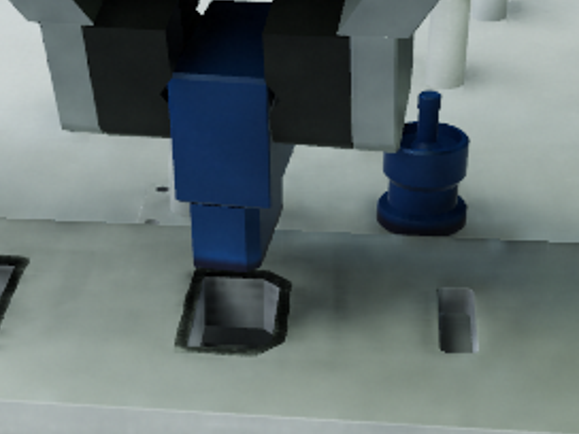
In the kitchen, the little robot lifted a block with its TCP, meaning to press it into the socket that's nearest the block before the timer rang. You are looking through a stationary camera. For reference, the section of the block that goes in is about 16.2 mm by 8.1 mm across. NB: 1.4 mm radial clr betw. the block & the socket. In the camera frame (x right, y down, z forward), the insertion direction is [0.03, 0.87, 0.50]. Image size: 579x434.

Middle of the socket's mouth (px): (236, 309)
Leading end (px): (240, 234)
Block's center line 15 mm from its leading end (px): (236, 128)
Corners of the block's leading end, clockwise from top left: (223, 197), (285, 203), (258, 273), (193, 266)
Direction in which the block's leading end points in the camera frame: [0.07, 0.81, 0.59]
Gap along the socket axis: 14.1 mm
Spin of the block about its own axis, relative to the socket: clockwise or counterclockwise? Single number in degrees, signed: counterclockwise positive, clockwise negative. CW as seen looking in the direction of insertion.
-7
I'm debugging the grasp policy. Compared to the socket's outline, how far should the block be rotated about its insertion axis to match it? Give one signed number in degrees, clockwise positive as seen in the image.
-7°
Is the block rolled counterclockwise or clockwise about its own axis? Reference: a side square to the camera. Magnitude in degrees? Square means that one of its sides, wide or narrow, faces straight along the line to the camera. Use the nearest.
14° clockwise
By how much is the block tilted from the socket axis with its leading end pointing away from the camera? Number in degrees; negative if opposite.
6
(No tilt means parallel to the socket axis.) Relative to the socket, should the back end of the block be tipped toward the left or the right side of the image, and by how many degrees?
Toward the right side, 2 degrees
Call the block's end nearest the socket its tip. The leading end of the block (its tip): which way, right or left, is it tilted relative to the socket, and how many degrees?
Right, 2°
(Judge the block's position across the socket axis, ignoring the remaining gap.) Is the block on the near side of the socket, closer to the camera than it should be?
Yes
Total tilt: 7°
